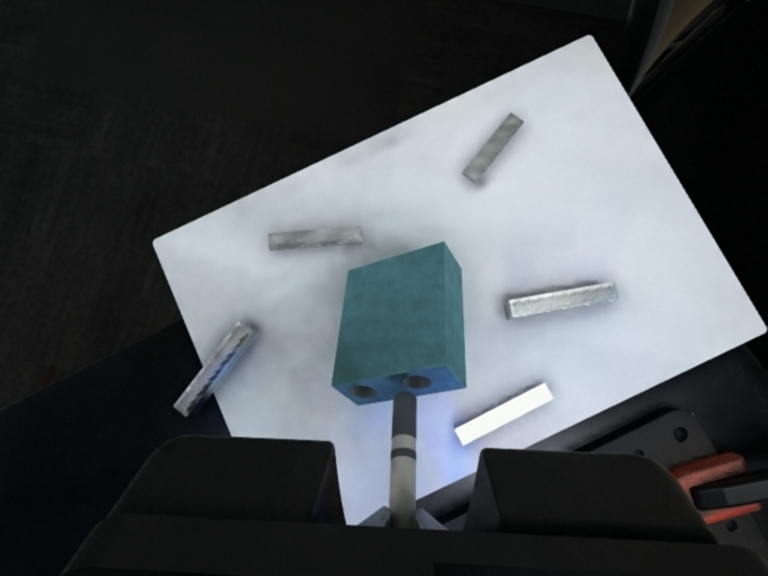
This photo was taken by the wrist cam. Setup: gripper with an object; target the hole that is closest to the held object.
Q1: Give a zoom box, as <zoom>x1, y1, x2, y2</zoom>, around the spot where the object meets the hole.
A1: <zoom>340, 320, 470, 450</zoom>
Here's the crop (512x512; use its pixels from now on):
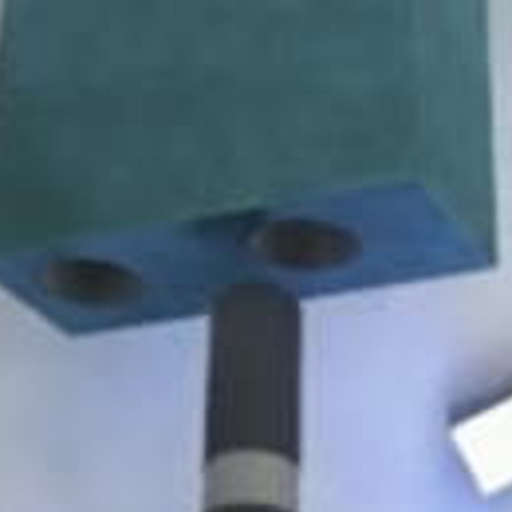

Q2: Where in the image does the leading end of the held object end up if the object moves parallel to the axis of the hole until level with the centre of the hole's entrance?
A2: [258, 242]

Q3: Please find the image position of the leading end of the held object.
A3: [255, 303]

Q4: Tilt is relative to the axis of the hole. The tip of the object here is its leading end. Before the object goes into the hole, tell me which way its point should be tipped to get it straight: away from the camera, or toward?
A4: Toward

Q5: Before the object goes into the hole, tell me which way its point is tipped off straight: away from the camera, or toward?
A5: Away

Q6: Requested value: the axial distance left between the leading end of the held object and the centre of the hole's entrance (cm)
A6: 0.7

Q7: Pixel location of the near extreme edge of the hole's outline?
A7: [304, 220]

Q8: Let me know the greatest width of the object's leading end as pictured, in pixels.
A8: 92

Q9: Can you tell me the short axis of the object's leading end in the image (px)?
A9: 50

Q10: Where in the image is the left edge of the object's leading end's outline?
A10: [209, 301]

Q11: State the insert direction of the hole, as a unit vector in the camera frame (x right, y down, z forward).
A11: [0.07, -0.80, 0.60]

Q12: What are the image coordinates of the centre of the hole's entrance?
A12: [303, 245]

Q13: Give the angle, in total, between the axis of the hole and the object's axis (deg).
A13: 8
